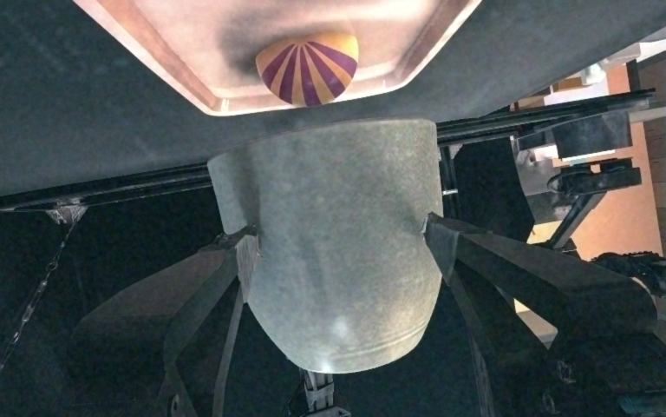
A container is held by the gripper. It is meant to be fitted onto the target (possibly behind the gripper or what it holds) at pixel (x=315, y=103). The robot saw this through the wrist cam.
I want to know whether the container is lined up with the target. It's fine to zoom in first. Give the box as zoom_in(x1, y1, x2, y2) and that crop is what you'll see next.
zoom_in(180, 0, 540, 360)
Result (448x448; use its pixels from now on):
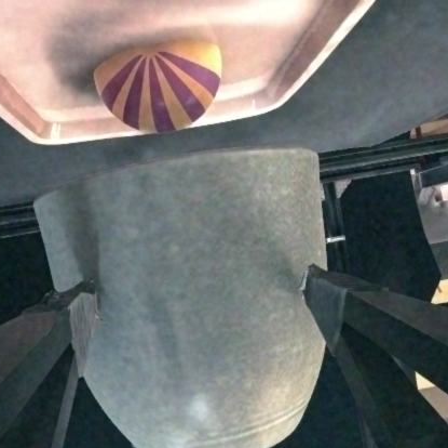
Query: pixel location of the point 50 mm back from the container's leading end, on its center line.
(195, 291)
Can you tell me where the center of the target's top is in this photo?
(168, 129)
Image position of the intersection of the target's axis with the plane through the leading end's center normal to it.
(177, 181)
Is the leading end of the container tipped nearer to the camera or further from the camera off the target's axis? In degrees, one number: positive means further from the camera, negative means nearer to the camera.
0
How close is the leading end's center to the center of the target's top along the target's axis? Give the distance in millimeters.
23.7 mm
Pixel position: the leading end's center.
(177, 182)
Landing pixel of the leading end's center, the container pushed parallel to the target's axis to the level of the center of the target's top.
(168, 130)
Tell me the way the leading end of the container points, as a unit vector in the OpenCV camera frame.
[-0.16, -0.99, -0.02]
